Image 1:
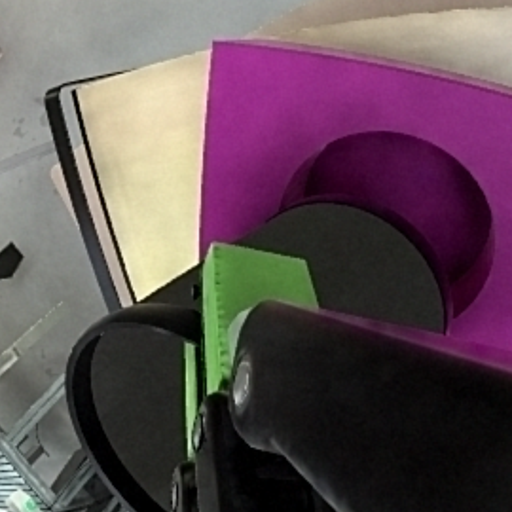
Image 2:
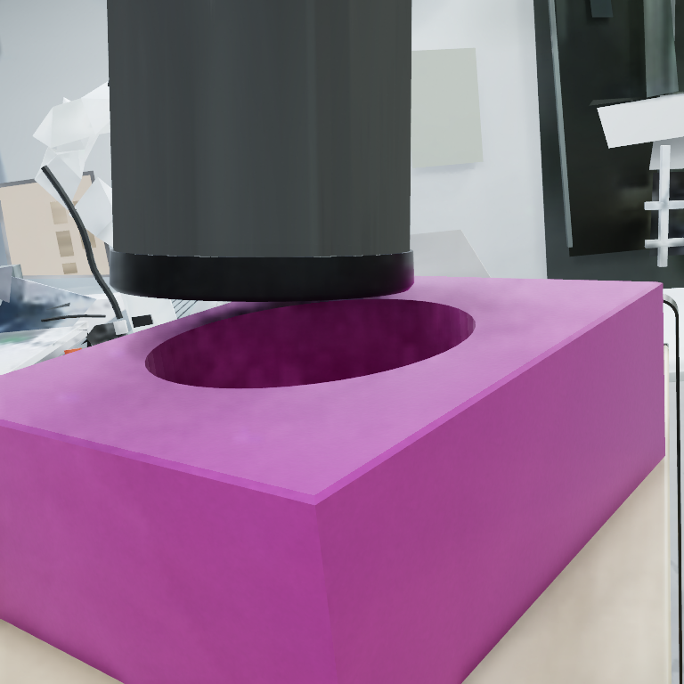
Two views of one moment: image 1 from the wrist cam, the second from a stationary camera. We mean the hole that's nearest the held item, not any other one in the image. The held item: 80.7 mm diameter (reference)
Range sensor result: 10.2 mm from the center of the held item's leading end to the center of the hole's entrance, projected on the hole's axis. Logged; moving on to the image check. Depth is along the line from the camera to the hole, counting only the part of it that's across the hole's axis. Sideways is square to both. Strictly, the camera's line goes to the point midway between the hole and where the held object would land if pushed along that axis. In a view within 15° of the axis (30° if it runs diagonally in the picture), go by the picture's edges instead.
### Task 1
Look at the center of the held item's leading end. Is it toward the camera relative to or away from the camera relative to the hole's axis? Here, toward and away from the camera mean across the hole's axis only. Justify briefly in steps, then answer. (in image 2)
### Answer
Image 2: leading end at (264, 286), hole at (310, 336)
Image 1: leading end at (345, 300), hole at (382, 241)
Let g be the gap along the axis, d the offset away from image 2's camera, and s the offset to the right in image 2
s ≈ -10.2 mm
In image 2 it looks 14.8 mm out along the axis: 0.97 g + 0.24 d + 0.01 s = 14.8
In image 1 it looks 25.2 mm out along the axis: 0.4 g + 0.74 d - 0.54 s = 25.2
Solving: g = 10.1 mm, d = 21.1 mm
So: away

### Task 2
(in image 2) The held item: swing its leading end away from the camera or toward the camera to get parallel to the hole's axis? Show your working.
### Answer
If it were straight, the held item would be seen about 80° from end-on
It's seen about 85° from end-on
Its rear end leans 85 - 80 = 5° away from the camera, so its leading end points toward the camera
So: away

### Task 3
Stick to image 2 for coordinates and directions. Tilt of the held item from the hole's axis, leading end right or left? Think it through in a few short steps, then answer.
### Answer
Leading end at (264, 286)
50 mm back along its center line: (262, 95)
If it were straight, that would be at (238, 95)
The difference has a component of 23.8 px right
At about 3.88 px/mm, that's 23.8 / 3.88 = 6.1 mm
Its rear end leans asin(6.1 / 50) = 7° that way, so its leading end points left
So: left

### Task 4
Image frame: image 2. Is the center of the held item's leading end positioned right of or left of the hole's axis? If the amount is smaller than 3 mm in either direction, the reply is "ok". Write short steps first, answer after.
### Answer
Leading end at (264, 286), hole at (310, 336)
Gap along the axis ≈ 10.2 mm
Pushed straight in, it lands at (269, 322)
Its miss has a component of 39.1 px left
Scale that way ≈ 3.83 px/mm
Offset = 39.1 / 3.83 = 10.2 mm
So: left

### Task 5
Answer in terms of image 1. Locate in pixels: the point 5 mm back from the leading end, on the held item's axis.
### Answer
(340, 305)

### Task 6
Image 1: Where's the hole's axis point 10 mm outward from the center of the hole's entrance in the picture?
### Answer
(378, 252)

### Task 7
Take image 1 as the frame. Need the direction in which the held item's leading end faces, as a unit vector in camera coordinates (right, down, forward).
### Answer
[0.37, -0.41, 0.84]

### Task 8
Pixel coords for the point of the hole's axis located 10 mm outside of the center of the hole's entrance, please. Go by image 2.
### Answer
(305, 297)

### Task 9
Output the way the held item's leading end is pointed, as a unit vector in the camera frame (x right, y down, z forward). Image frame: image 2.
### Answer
[-0.01, 0.99, 0.15]

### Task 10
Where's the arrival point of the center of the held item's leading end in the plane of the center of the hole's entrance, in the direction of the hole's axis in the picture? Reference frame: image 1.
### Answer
(350, 287)
